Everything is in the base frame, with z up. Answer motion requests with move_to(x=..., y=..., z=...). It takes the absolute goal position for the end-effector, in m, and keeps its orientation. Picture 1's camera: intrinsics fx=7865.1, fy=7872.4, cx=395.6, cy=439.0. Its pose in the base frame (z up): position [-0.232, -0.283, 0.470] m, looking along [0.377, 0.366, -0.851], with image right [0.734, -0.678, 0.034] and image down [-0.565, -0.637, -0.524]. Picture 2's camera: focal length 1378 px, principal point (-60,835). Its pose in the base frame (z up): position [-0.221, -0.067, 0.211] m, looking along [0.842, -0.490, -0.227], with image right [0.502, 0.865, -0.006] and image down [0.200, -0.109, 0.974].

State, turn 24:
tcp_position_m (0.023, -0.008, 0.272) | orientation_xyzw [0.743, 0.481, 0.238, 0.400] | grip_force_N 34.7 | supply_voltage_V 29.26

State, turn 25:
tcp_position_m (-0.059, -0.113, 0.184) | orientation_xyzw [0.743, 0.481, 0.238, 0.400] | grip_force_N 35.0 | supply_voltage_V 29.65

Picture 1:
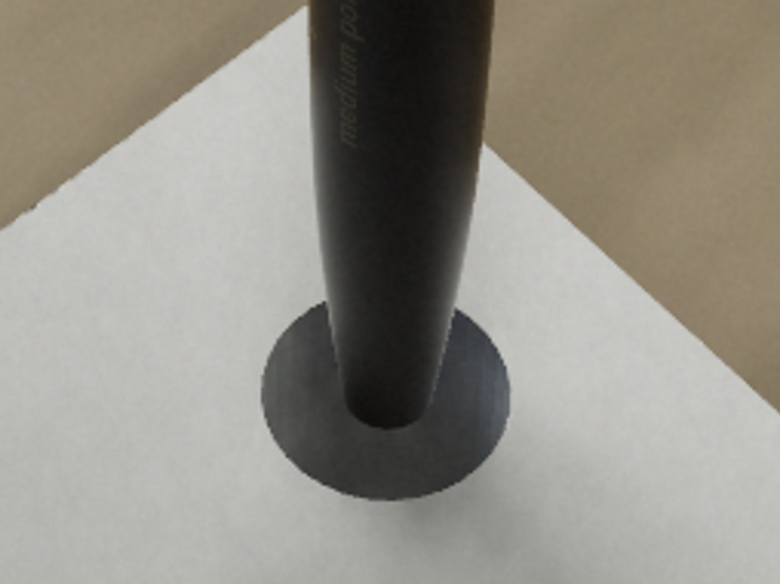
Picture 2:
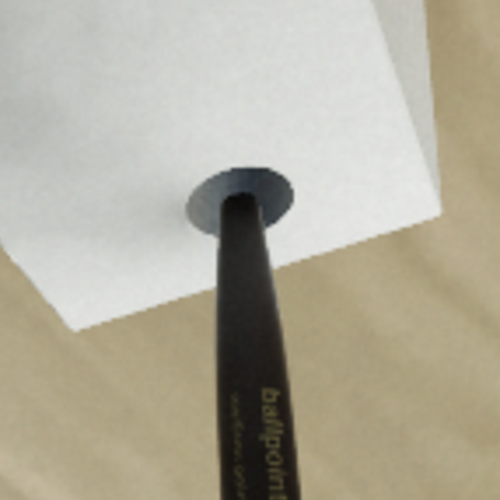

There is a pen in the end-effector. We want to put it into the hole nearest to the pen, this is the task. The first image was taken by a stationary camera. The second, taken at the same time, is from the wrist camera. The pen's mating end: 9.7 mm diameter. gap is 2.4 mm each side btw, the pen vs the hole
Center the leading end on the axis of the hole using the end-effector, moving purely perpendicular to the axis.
move_to(x=-0.059, y=-0.113, z=0.184)
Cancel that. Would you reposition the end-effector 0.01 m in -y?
move_to(x=-0.059, y=-0.123, z=0.184)
